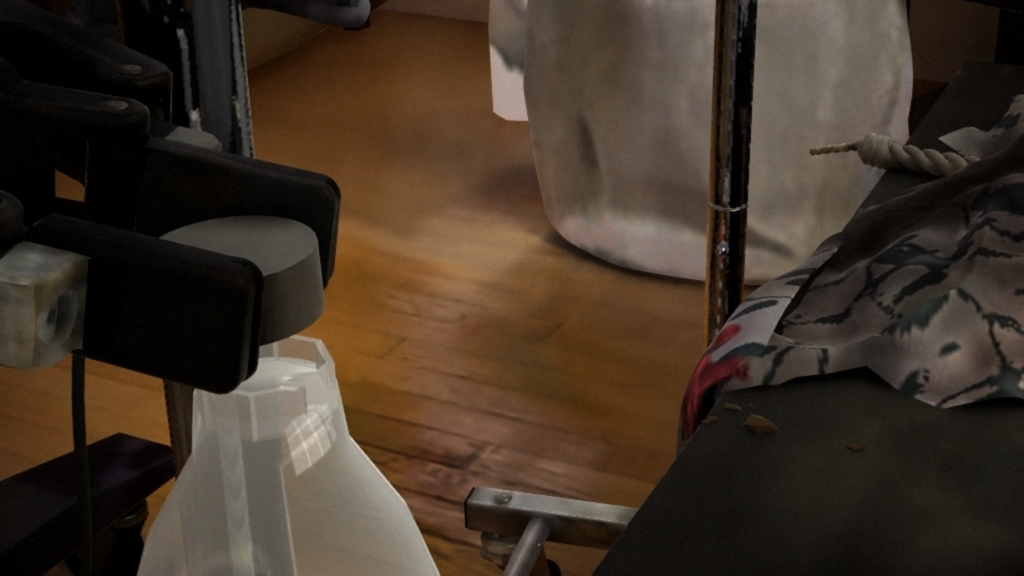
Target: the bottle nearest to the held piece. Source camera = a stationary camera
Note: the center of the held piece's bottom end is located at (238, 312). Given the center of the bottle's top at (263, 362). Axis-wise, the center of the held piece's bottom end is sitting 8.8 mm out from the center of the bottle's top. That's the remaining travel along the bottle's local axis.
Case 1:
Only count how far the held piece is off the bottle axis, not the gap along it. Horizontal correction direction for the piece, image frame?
right

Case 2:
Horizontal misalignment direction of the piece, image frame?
left

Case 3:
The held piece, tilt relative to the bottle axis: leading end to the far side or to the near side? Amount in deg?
1° to the near side

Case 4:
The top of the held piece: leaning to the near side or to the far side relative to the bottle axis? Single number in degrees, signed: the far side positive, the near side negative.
1

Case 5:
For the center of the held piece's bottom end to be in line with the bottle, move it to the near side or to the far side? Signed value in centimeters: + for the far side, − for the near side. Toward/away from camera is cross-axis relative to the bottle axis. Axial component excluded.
-0.24

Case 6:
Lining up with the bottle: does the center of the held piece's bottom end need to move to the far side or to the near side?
near side

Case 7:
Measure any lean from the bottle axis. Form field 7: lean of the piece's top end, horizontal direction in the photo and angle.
Left, 2°

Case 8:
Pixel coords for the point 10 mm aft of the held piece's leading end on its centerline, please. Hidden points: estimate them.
(231, 259)

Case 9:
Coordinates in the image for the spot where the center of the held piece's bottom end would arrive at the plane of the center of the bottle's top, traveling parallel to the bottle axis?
(243, 358)

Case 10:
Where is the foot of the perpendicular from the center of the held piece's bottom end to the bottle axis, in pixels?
(258, 316)

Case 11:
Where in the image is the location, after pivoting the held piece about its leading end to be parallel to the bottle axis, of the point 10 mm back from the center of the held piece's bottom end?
(233, 259)

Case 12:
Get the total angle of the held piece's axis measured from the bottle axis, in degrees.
2
